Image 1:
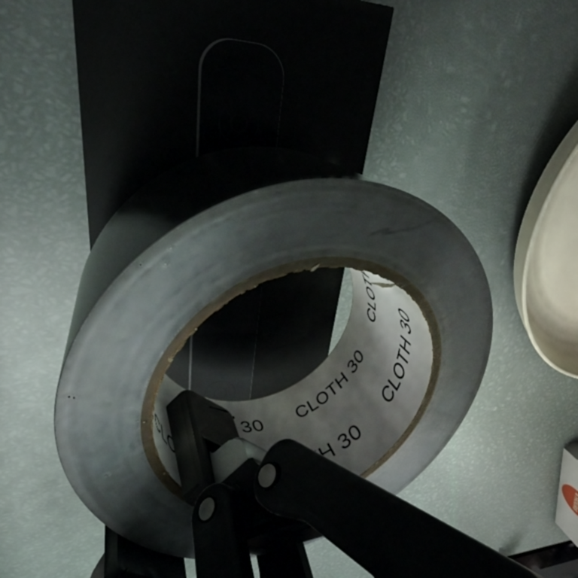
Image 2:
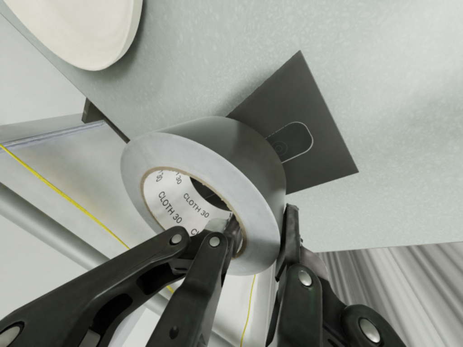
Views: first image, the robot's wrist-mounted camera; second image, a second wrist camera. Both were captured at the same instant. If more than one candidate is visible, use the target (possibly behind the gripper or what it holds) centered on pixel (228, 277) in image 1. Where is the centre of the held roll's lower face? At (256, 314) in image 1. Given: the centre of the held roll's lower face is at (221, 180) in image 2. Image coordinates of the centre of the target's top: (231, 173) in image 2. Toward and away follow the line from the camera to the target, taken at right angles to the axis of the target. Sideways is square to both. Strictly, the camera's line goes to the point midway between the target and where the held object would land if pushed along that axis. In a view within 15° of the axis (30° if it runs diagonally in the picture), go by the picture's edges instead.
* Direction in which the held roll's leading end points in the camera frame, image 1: [-0.33, -0.42, 0.85]
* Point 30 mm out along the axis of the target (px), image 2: (221, 190)
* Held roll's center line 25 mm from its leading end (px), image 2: (207, 197)
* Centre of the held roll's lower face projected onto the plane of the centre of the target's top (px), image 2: (230, 167)
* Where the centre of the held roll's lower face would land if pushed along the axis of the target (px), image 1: (244, 285)
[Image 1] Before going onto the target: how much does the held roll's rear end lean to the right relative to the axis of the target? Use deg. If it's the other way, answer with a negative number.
4
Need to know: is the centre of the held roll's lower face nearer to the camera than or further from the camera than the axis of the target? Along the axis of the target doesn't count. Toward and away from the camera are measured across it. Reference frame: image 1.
Further
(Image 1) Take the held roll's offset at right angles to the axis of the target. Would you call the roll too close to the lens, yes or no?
No
